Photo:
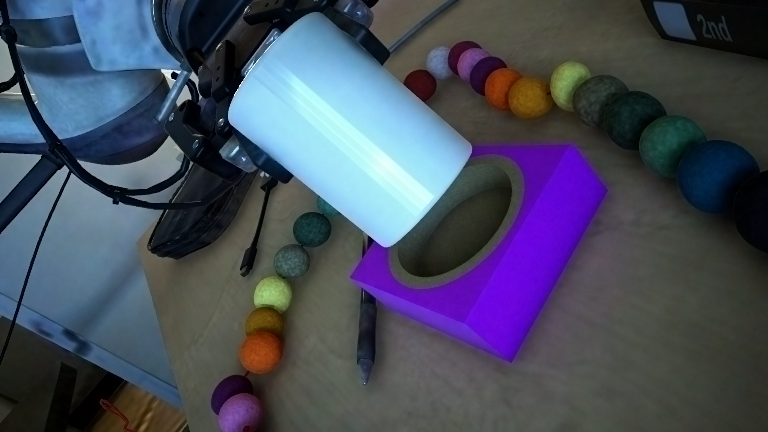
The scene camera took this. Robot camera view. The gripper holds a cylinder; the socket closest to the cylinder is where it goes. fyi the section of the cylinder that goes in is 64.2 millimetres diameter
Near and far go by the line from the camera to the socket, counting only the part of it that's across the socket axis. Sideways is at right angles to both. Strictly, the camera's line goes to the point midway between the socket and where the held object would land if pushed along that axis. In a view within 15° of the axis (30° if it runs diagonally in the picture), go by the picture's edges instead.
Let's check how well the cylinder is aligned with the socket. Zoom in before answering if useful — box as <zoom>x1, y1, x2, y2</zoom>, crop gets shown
<zoom>180, 0, 610, 430</zoom>
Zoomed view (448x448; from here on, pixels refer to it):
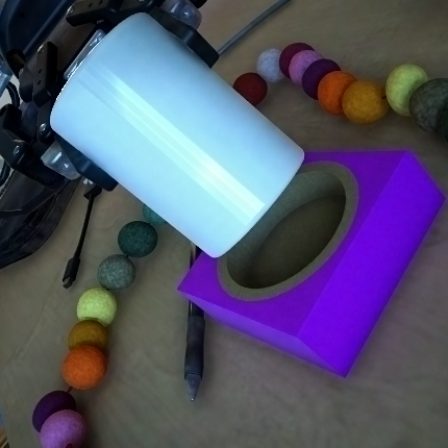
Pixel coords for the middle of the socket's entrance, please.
(282, 227)
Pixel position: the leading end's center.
(259, 206)
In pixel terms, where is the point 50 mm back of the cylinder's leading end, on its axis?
(175, 134)
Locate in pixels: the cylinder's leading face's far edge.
(255, 199)
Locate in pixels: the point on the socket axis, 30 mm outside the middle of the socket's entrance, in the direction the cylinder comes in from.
(241, 186)
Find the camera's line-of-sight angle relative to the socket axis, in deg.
57°
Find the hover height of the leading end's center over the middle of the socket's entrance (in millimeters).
16 mm
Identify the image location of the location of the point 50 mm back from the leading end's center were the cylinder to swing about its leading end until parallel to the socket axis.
(185, 132)
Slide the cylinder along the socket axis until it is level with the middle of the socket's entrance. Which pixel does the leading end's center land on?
(280, 227)
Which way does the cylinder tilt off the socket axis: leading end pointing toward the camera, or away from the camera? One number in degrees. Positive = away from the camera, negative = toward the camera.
-24
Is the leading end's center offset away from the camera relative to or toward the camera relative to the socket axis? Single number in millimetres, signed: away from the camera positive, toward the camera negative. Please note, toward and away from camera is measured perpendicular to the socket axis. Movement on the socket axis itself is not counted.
1
